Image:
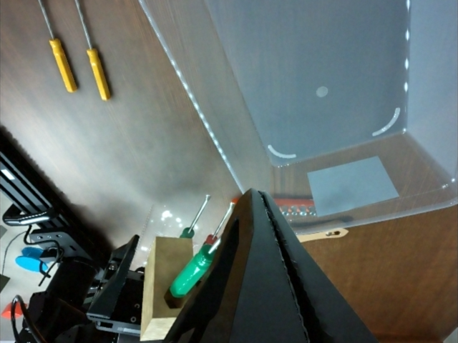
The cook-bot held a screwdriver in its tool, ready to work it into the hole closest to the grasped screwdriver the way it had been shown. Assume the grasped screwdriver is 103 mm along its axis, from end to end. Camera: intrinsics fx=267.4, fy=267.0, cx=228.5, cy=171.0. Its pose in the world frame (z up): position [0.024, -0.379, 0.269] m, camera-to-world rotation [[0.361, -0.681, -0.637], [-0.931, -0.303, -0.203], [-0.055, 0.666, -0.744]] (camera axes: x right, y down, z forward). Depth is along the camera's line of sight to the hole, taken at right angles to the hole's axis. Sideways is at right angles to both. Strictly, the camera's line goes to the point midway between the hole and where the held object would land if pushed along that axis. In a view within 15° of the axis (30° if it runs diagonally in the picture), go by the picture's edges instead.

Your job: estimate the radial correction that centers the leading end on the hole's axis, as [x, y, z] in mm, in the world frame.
[0.0, -0.3, 2.9]

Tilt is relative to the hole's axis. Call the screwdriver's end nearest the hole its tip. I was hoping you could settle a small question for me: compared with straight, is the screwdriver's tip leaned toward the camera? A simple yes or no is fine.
Yes

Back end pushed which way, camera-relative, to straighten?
Toward the camera.

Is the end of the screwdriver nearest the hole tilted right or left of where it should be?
left

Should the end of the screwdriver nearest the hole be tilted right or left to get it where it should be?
right

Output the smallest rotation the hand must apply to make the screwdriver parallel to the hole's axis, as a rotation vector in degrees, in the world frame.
[0, -2, 6]

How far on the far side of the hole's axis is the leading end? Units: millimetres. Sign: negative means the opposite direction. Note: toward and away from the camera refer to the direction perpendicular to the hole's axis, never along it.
2.7

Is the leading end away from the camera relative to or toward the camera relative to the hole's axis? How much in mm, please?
away, 2.7 mm

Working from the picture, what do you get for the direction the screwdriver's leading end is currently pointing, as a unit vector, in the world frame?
[-0.99, 0.11, 0.04]
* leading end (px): [177, 290]
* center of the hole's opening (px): [175, 296]
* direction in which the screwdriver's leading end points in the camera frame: [-0.46, 0.67, 0.58]
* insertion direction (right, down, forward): [-0.36, 0.68, 0.64]
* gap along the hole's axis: 3.1 mm
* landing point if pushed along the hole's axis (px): [176, 292]
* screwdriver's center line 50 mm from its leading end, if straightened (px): [198, 254]
